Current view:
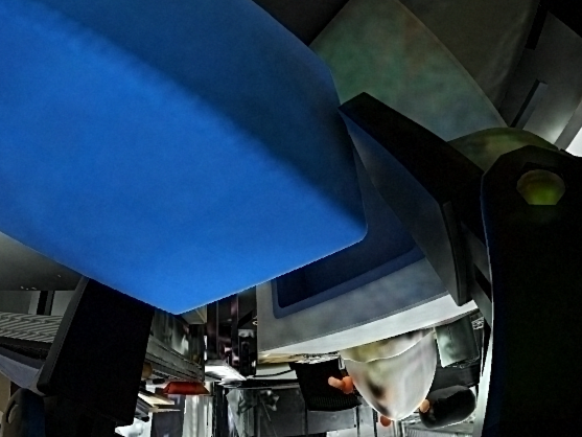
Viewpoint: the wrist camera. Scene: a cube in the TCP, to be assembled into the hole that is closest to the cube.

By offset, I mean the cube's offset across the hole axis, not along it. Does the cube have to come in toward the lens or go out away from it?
out
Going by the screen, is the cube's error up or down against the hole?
The error is down on the screen.
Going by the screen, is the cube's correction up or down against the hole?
The correction is up on the screen.
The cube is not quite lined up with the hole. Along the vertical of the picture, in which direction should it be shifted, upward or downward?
Upward
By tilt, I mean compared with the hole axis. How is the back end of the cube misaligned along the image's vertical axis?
Tilted up
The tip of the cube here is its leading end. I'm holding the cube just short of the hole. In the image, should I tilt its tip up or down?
Up
